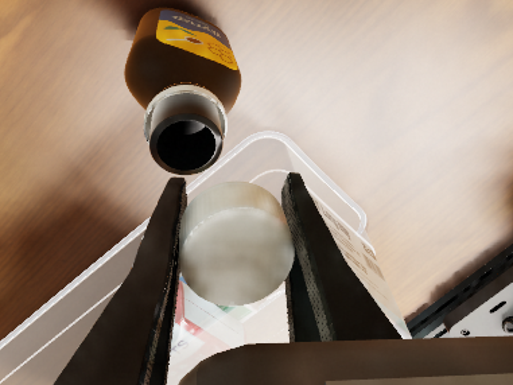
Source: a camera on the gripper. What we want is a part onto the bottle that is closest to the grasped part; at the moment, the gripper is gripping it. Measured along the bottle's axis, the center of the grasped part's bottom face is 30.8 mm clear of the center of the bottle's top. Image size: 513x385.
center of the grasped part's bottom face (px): [233, 229]
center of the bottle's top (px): [186, 146]
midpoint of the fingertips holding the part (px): [234, 185]
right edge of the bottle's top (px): [223, 142]
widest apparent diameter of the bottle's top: 74 px
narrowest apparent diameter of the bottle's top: 62 px
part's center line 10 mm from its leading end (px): [236, 250]
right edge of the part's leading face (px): [285, 222]
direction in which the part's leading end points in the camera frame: [-0.13, -0.26, 0.96]
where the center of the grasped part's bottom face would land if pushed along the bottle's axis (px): [223, 167]
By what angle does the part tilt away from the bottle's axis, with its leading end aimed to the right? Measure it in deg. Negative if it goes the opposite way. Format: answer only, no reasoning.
0.5
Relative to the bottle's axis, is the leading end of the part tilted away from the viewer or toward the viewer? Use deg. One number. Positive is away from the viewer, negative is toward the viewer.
10.8
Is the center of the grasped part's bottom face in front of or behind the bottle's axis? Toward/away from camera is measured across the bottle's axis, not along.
behind
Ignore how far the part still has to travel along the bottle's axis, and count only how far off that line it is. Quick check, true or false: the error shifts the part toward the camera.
False
